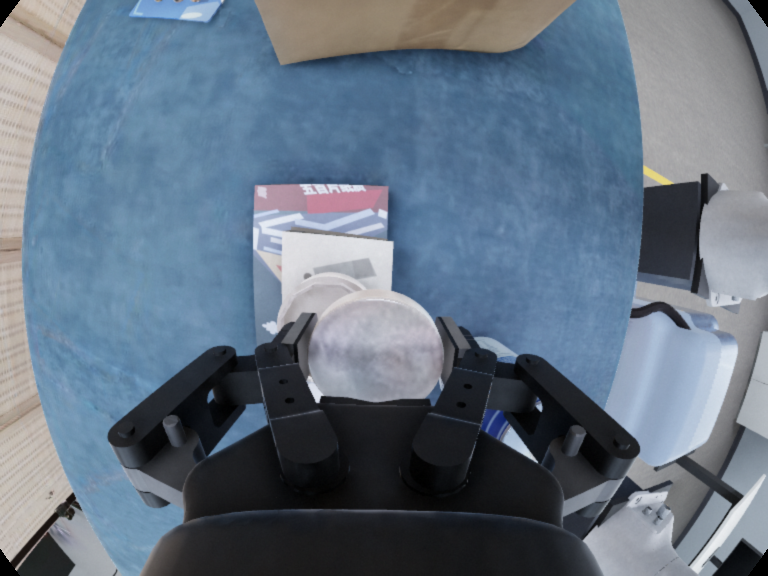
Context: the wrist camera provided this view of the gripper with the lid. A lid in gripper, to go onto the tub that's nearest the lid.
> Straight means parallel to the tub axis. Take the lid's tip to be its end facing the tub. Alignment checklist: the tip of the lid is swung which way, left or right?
right
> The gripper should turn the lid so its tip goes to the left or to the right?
So the tip goes to the left.
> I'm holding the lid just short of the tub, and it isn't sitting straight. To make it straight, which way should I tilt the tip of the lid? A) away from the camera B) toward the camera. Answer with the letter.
A
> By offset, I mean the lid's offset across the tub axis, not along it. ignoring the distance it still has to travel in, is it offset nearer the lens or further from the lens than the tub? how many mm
further from the lens, 1.9 mm
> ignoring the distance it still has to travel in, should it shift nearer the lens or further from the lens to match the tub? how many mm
nearer the lens, 1.9 mm
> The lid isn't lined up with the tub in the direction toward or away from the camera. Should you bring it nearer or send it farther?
Nearer
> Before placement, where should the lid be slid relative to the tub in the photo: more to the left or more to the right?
It should be slid more to the left.
